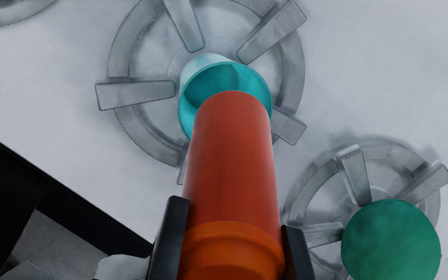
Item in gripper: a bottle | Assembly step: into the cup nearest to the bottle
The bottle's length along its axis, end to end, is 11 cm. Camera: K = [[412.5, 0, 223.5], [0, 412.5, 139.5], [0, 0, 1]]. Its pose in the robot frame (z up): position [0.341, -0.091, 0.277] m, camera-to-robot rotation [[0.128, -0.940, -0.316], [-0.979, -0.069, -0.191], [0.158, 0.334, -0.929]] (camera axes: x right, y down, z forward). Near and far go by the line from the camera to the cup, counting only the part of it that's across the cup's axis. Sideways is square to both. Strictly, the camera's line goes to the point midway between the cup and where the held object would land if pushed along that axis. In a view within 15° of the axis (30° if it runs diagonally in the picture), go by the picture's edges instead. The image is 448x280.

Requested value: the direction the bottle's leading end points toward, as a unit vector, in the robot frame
[0.20, -0.12, -0.97]
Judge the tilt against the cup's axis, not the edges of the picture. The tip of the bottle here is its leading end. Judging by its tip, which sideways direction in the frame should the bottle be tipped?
Left
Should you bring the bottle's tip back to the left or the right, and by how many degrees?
The left, 13°
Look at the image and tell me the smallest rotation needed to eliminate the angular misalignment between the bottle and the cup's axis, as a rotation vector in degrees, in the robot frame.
[7, 12, 0]
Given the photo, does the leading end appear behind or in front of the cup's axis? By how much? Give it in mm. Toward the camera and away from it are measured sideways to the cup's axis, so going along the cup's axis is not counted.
Behind, 1.9 mm
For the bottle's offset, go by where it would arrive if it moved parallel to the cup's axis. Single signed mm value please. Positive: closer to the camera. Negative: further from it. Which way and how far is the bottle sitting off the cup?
-1.9
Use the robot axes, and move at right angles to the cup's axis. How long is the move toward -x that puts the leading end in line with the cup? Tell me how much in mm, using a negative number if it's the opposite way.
-2.1
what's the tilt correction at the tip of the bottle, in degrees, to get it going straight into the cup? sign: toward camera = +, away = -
-5°
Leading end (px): [231, 123]
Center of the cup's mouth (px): [226, 110]
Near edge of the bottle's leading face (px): [213, 93]
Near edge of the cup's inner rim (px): [202, 70]
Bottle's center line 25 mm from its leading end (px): [233, 152]
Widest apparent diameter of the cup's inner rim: 92 px
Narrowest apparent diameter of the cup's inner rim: 87 px
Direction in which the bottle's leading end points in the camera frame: [-0.01, -0.51, 0.86]
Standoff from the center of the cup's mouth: 16.2 mm
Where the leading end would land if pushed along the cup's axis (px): [226, 114]
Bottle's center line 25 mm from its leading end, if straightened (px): [242, 141]
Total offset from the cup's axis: 2.1 mm
